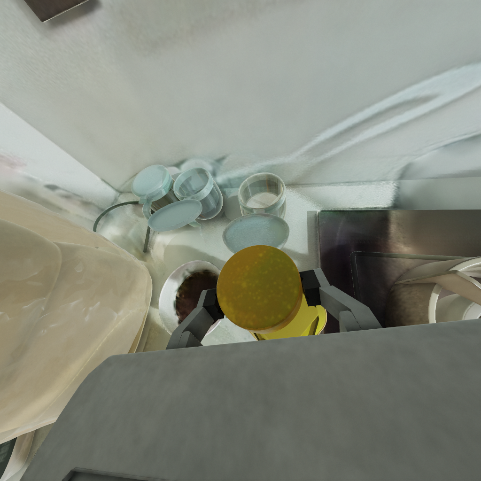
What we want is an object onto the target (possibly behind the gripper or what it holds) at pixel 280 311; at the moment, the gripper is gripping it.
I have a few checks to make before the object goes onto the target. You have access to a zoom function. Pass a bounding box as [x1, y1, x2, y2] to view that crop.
[170, 210, 360, 400]
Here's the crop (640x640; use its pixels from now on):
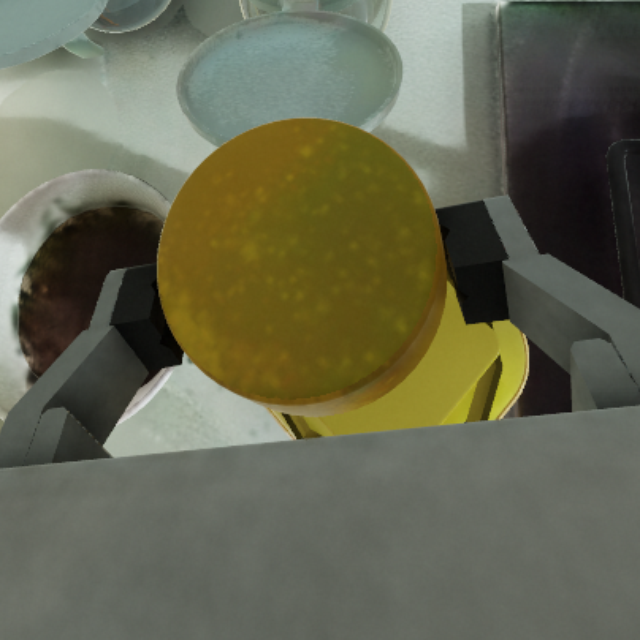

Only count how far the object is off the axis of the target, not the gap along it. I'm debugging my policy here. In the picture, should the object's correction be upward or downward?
Downward

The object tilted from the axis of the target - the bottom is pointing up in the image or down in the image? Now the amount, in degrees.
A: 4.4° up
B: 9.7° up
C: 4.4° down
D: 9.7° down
D

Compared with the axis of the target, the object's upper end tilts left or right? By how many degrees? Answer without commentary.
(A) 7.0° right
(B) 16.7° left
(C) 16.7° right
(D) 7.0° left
D

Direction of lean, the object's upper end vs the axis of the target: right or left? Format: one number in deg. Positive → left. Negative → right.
7.0
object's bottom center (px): [308, 267]
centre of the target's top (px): [372, 341]
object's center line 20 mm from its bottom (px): [285, 238]
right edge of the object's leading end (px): [445, 257]
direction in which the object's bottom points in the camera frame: [0.34, 0.54, 0.77]
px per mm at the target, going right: 4.4
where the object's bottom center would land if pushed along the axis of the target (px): [311, 271]
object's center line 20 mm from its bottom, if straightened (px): [297, 254]
